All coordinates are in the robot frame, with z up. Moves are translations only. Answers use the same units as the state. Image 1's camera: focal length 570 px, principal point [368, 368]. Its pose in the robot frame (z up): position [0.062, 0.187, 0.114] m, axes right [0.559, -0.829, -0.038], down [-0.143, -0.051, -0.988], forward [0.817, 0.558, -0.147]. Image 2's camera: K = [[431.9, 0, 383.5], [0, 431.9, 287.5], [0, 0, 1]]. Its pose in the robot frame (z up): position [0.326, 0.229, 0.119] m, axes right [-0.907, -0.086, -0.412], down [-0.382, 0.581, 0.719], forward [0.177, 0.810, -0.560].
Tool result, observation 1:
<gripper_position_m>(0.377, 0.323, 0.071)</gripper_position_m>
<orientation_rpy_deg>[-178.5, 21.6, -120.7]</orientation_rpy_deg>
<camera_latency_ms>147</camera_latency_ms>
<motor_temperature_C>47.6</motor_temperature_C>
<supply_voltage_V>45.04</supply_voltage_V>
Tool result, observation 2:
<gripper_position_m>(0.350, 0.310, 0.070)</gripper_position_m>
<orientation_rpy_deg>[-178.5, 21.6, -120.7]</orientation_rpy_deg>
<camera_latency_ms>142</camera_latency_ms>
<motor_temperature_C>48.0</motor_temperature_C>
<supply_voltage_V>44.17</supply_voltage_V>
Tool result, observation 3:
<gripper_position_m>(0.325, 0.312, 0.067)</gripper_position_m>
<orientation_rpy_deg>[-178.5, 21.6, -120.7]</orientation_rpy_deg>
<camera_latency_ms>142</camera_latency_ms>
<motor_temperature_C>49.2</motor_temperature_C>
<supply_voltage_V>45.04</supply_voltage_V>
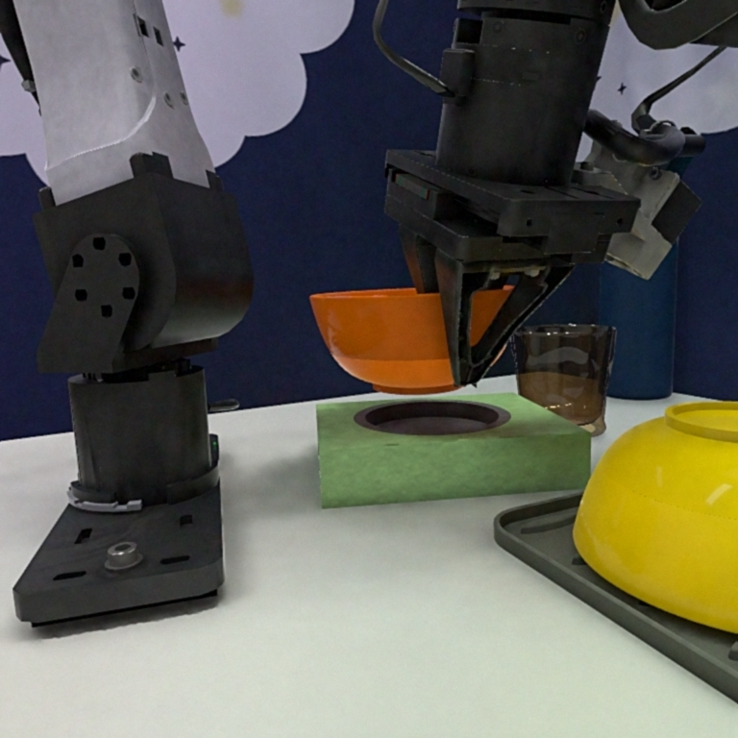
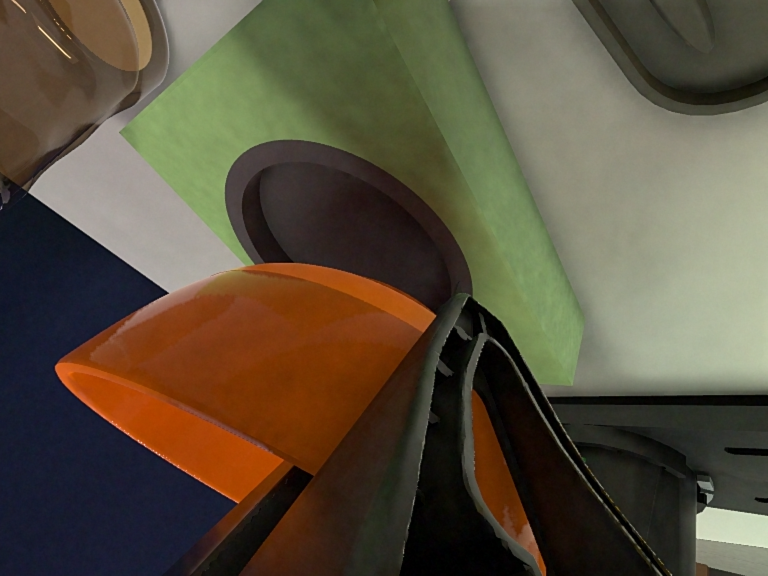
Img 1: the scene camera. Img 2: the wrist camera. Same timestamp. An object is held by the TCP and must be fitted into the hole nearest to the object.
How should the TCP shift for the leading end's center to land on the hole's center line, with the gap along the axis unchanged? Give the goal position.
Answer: (0.350, 0.317, 0.067)
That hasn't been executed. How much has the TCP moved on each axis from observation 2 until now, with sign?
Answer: (-0.025, 0.002, -0.003)
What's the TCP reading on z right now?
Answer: 0.067
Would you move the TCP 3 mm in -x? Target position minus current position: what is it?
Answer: (-0.003, 0.000, 0.000)
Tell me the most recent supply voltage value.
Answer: 45.04 V
